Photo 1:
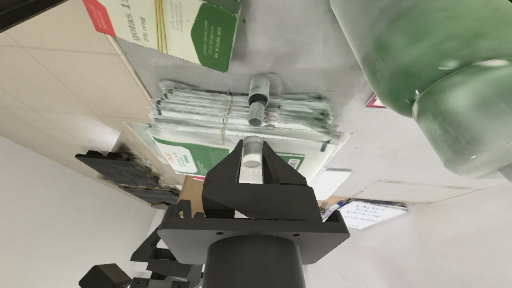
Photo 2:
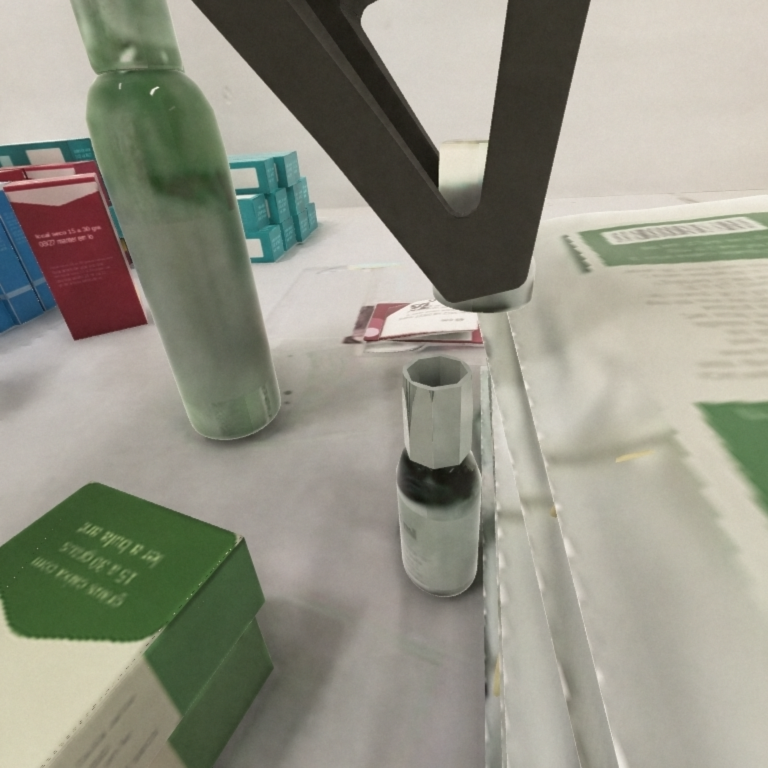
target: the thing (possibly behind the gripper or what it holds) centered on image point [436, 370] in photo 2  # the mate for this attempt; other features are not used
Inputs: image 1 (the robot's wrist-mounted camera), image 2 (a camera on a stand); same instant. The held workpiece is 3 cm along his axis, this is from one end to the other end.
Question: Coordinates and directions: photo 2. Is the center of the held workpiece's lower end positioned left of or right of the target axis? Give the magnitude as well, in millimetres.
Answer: right, 9.6 mm
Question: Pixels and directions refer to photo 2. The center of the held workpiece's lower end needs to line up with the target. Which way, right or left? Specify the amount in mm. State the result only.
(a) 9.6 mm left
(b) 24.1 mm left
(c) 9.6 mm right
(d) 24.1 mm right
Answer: a
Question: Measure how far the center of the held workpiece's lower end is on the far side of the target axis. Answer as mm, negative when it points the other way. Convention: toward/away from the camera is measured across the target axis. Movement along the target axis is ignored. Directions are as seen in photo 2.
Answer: -0.6
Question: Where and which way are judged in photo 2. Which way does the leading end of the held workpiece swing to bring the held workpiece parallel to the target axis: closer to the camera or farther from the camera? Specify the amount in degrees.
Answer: farther, 2°
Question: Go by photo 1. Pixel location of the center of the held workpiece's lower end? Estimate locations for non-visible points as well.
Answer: x=253, y=140
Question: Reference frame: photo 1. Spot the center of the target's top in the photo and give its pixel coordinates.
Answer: x=255, y=122
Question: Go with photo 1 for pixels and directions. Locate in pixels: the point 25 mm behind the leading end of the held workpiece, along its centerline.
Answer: x=252, y=160
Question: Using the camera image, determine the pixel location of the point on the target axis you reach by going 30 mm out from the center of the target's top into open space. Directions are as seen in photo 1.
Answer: x=252, y=144
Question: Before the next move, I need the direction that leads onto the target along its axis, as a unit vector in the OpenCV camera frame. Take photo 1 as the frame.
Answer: [0.08, -0.83, 0.56]
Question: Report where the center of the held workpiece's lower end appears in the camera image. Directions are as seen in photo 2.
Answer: x=480, y=296
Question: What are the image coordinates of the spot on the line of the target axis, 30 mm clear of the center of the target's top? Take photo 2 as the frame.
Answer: x=435, y=242
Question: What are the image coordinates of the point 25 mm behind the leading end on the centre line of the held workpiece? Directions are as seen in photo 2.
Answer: x=486, y=166
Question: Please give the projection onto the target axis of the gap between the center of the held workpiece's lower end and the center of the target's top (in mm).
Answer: 18.6 mm
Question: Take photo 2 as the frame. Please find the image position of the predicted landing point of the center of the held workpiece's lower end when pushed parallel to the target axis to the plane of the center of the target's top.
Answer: x=477, y=372
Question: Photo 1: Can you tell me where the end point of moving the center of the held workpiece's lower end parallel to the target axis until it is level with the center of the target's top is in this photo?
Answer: x=254, y=127
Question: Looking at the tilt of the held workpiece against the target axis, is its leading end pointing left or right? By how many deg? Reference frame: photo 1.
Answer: left, 2°
